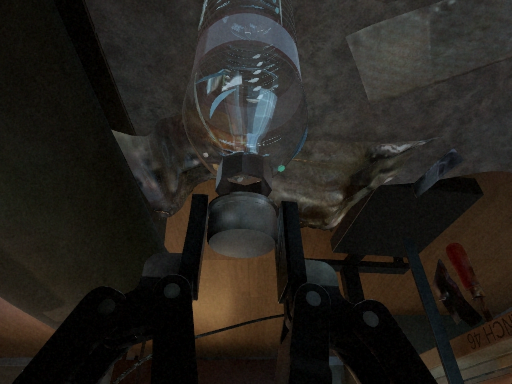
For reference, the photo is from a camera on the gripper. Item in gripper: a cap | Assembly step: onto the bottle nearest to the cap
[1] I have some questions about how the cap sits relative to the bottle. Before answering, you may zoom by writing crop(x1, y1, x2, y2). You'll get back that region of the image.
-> crop(180, 140, 300, 260)
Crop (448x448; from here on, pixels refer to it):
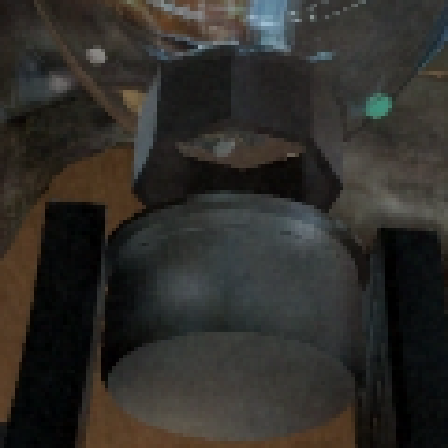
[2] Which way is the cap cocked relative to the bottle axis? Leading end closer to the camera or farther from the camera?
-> Closer
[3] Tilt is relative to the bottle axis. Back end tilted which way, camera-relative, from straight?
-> Away from the camera.
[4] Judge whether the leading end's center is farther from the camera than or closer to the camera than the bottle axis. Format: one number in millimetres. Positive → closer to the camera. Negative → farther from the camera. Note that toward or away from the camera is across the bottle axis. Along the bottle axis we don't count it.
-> -4.3
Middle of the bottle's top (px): (237, 189)
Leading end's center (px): (235, 265)
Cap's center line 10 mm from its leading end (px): (233, 343)
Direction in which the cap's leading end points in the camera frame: [0.01, -0.83, 0.56]
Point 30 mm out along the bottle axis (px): (231, 422)
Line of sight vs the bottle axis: 52 degrees
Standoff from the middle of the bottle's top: 7.7 mm
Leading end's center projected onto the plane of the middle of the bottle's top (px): (237, 211)
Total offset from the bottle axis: 4.3 mm
